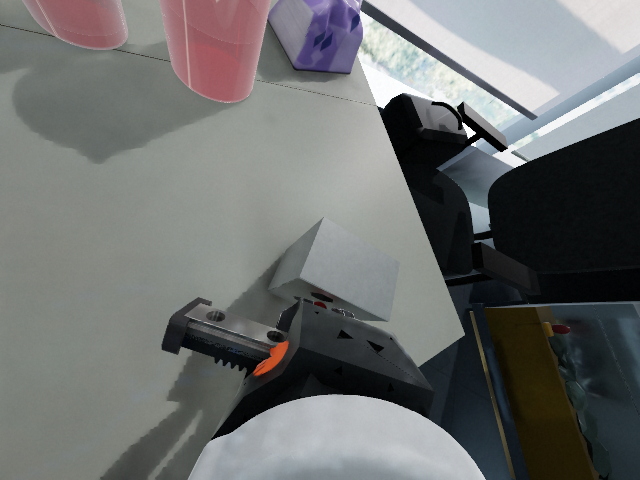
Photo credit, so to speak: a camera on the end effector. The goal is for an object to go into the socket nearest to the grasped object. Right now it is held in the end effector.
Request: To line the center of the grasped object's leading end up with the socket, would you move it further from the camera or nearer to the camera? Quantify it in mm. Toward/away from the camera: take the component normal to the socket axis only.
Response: Can't tell exactly from this view: somewhere between 12.0 mm nearer and 2.0 mm further. A closer look or another angle would help.

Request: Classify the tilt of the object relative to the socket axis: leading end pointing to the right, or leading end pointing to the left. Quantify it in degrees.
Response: left, 3°

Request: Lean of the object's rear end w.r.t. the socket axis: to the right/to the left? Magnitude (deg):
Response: right, 3°

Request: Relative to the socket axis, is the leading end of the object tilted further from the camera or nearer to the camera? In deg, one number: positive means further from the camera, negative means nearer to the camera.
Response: 5
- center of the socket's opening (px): [321, 297]
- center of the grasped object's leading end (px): [320, 302]
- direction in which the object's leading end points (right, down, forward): [0.27, -0.81, 0.53]
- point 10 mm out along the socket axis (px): [317, 311]
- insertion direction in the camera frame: [0.33, -0.83, 0.45]
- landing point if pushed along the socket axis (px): [321, 298]
